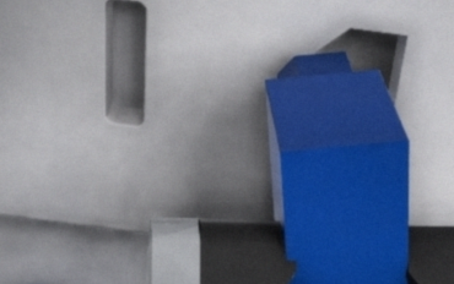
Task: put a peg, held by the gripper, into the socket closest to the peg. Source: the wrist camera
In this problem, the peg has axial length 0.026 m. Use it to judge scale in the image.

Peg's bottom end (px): (313, 118)
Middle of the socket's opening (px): (351, 101)
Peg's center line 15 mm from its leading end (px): (331, 181)
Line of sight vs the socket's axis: 30°
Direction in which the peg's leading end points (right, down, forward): [-0.12, -0.54, 0.83]
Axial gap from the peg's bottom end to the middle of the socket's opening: 0.21 cm
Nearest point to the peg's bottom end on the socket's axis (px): (351, 110)
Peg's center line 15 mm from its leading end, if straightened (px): (305, 191)
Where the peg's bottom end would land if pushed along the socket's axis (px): (314, 109)
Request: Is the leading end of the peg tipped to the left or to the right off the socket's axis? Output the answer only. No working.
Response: Left
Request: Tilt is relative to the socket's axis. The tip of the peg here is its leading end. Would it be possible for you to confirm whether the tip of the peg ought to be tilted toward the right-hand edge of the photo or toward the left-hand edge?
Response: It ought to be tilted toward the right-hand edge.
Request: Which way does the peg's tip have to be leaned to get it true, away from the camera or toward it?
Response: Toward
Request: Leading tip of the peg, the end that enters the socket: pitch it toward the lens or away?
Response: Toward the lens
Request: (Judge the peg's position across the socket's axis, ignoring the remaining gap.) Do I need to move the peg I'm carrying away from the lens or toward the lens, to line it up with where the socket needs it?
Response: I need to move it toward the lens.
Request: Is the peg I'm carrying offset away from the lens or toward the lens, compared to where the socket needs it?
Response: It's offset away from the lens.
